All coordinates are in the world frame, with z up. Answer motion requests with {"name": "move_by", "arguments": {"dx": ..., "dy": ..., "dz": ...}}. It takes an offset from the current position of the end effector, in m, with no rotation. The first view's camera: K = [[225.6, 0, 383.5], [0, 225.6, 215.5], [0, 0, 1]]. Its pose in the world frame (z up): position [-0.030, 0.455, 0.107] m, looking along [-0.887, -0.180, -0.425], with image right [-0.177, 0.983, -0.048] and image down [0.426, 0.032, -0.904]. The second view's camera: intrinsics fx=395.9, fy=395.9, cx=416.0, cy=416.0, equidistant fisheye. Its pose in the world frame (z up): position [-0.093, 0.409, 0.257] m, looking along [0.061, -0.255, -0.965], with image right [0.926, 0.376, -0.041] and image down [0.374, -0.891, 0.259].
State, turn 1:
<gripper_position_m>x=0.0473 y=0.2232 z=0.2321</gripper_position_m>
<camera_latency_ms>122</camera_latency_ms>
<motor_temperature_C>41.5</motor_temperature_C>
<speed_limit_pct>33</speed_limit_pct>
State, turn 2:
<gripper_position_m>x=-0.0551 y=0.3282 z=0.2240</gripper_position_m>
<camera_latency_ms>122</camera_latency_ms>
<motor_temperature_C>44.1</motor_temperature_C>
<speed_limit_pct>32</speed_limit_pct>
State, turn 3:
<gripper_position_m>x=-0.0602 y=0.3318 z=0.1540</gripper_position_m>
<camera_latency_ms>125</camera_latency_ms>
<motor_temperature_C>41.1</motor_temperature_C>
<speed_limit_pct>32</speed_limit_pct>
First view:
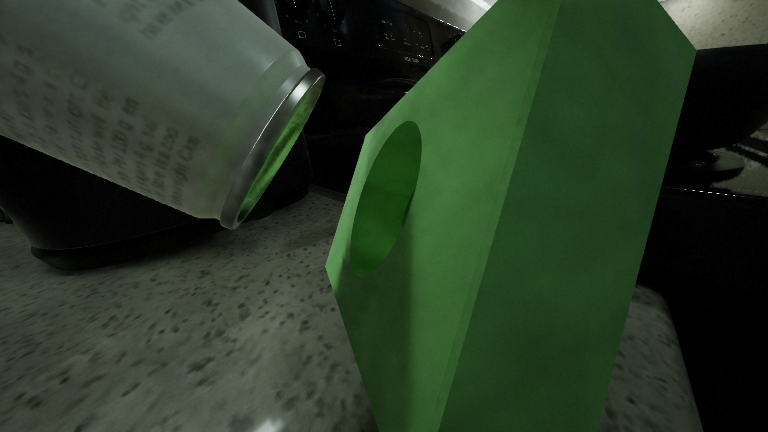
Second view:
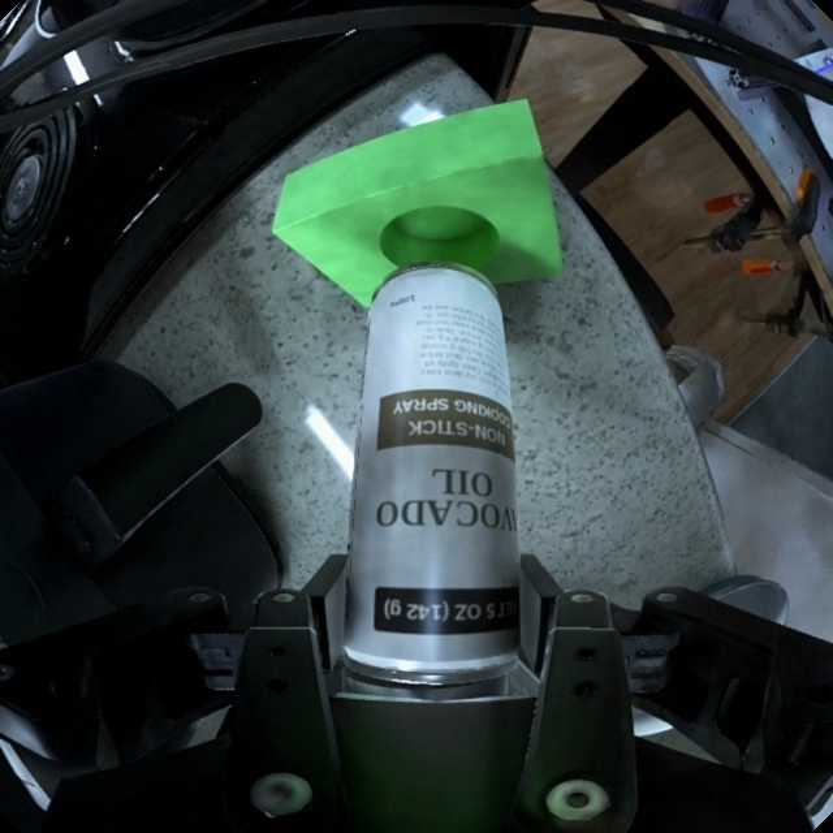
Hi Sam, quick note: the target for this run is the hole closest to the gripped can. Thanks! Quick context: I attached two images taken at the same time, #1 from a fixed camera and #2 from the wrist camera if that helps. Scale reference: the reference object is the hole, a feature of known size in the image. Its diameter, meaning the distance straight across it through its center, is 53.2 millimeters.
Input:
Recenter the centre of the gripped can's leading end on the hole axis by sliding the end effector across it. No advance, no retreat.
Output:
{"name": "move_by", "arguments": {"dx": 0.0025, "dy": -0.0002, "dz": -0.0023}}
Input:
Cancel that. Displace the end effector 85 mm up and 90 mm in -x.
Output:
{"name": "move_by", "arguments": {"dx": -0.0900, "dy": 0.0000, "dz": 0.0850}}
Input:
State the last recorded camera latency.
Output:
125 ms
